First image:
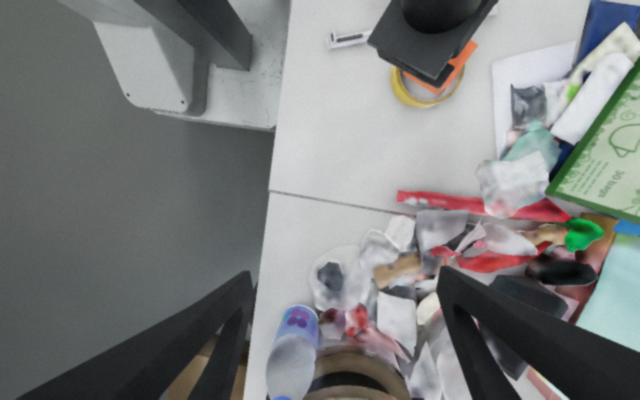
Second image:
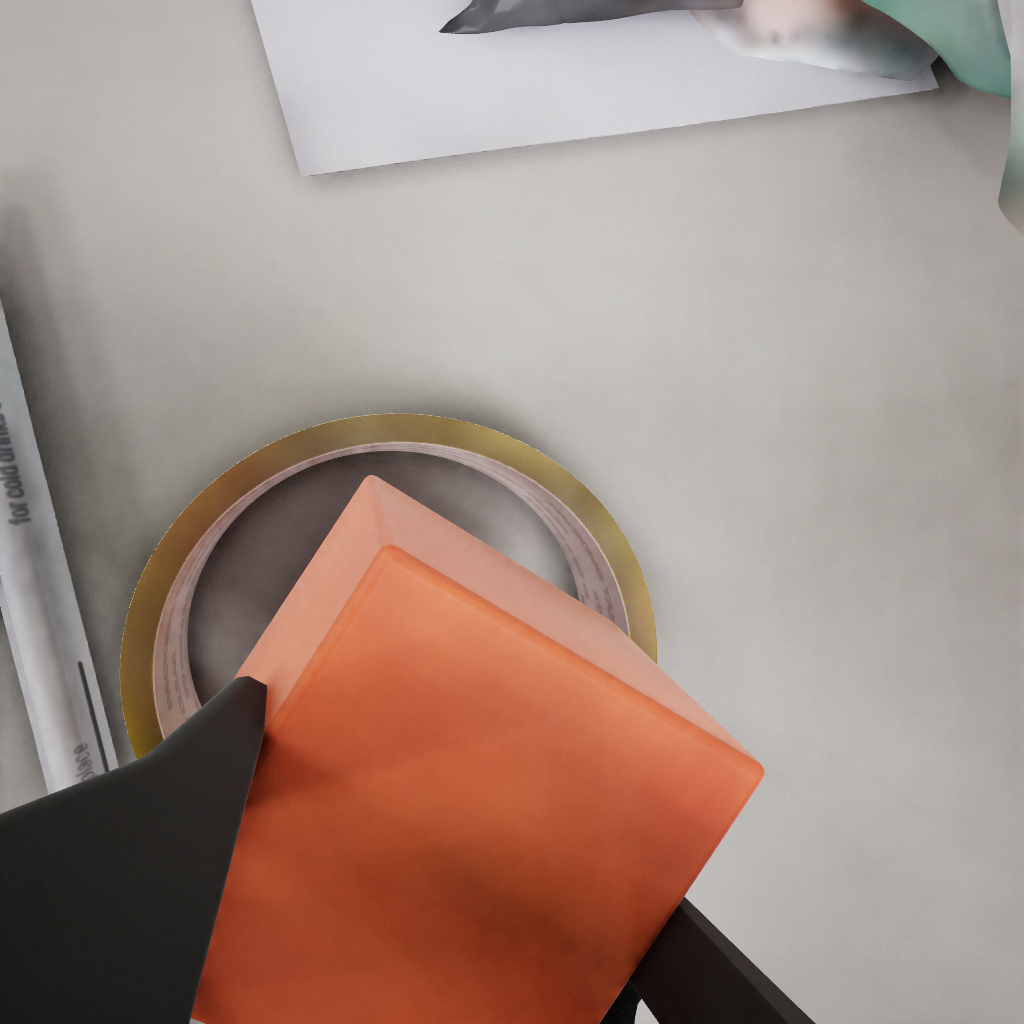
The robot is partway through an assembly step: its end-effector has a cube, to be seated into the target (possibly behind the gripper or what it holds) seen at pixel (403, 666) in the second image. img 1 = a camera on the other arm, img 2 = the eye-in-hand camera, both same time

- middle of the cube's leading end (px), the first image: (431, 67)
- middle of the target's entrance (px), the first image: (430, 68)
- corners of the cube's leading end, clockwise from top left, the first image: (427, 37), (462, 59), (436, 96), (402, 74)
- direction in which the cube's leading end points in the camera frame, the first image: [0.18, -0.18, 0.97]
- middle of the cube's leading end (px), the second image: (411, 683)
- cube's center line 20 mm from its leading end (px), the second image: (423, 740)
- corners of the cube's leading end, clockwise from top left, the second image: (363, 468), (619, 622), (454, 875), (186, 749)
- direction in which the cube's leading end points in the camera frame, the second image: [-0.20, -0.18, 0.96]
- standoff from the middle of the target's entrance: 6.4 mm
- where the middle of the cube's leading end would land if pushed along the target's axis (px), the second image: (409, 673)
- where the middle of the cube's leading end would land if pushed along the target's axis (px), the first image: (429, 69)
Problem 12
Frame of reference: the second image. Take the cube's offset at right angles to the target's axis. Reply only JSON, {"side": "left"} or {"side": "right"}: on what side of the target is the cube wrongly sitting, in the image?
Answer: {"side": "right"}
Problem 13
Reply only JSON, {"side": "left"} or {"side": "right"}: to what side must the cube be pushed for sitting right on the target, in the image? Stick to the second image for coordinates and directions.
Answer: {"side": "left"}
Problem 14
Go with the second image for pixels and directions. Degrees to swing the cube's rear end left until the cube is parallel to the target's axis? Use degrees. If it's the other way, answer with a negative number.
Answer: 1.0
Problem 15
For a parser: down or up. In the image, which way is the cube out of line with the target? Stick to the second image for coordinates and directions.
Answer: down
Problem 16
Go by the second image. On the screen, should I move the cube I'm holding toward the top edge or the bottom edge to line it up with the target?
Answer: top
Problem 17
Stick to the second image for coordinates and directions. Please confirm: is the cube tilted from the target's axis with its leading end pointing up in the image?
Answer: yes
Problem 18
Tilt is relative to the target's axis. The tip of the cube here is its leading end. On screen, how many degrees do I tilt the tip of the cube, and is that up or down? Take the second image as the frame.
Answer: 8.1°, down
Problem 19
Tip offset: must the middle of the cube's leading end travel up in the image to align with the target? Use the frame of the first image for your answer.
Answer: yes
